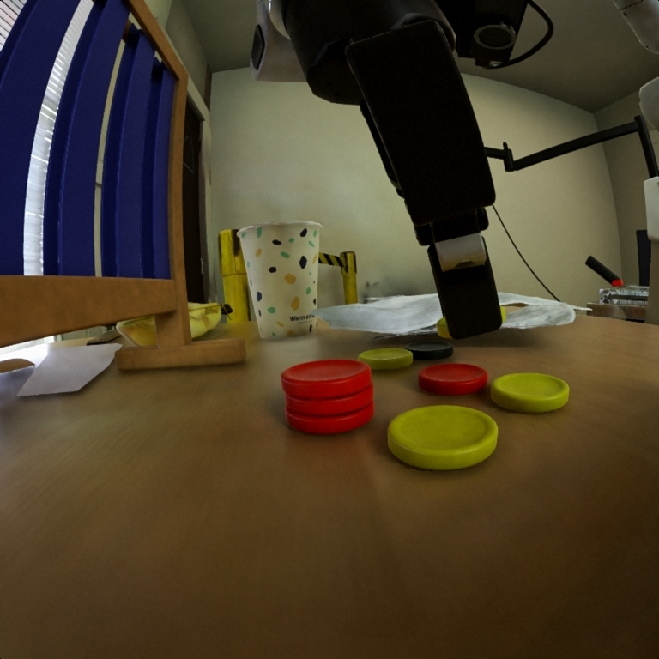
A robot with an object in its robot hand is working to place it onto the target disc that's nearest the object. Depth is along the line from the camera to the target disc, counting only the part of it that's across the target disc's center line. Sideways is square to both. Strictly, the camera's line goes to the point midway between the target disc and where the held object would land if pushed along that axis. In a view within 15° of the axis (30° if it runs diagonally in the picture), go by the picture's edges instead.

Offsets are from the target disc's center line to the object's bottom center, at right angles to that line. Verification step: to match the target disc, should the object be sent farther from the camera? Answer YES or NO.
NO
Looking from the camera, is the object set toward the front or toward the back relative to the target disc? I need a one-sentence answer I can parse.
It is set toward the back.
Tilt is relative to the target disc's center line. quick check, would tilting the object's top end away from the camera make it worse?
no
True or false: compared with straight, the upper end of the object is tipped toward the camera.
True
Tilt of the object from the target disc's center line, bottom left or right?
Right
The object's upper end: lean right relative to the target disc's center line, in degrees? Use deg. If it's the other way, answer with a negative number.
-12
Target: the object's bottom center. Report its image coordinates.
(472,326)
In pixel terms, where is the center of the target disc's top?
(452,371)
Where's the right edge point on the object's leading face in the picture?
(506,318)
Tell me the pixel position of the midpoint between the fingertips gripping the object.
(471,324)
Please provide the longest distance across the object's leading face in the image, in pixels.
70
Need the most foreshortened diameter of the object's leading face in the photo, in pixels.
17
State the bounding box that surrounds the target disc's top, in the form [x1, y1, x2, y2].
[417, 362, 487, 382]
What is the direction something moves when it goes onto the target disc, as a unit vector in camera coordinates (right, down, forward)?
[0.08, 0.99, 0.13]
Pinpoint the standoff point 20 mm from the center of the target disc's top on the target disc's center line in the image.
(452,326)
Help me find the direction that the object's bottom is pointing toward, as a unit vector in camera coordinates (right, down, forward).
[0.30, 0.94, 0.13]
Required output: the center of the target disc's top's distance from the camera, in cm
14.5 cm
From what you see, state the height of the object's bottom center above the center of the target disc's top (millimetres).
19
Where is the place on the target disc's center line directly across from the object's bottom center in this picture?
(452,329)
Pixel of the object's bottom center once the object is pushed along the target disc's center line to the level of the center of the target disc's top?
(472,368)
